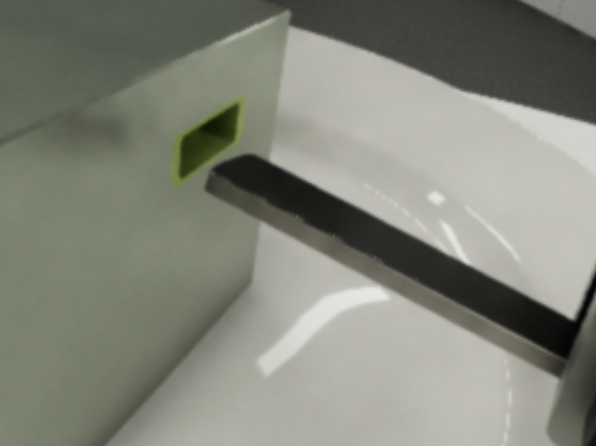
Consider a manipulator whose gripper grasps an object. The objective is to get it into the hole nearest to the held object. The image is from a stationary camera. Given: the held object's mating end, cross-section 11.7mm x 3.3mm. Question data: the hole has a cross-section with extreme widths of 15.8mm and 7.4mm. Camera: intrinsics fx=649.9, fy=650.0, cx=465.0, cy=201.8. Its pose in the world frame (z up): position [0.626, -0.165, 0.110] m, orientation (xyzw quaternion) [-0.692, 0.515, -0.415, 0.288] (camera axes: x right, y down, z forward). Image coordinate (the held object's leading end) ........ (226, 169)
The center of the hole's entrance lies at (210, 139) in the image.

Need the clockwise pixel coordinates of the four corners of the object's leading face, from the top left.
(205, 169), (250, 151), (244, 169), (198, 189)

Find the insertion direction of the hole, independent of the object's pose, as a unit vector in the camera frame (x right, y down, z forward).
[-0.94, -0.35, 0.05]

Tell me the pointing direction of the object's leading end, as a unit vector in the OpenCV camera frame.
[-0.89, -0.46, 0.06]

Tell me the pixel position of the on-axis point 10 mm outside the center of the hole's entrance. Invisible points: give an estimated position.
(270, 161)

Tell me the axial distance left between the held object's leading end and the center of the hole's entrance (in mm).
7.9 mm

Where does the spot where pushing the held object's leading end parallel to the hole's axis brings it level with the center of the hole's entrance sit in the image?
(173, 149)

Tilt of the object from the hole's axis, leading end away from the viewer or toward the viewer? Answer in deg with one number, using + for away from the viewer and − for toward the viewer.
0

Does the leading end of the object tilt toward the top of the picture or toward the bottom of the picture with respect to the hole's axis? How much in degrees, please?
Up, 7°

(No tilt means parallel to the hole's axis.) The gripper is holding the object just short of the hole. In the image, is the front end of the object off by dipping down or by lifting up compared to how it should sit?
up

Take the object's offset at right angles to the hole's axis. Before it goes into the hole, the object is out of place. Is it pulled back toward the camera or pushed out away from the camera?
Pulled back

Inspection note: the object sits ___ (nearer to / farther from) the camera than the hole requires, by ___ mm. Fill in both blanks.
Nearer to, 9.3 mm

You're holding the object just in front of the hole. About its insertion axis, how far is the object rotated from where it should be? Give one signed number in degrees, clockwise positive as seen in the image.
+10°

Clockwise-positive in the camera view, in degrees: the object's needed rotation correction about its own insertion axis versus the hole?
-10°

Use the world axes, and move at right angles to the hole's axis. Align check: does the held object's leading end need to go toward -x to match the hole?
No

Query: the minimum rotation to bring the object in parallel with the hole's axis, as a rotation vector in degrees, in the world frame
[-6, 1, 4]

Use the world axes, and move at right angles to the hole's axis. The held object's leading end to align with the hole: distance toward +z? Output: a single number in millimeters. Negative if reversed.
-2.3

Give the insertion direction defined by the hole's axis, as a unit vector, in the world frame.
[0.09, 1.00, 0.00]
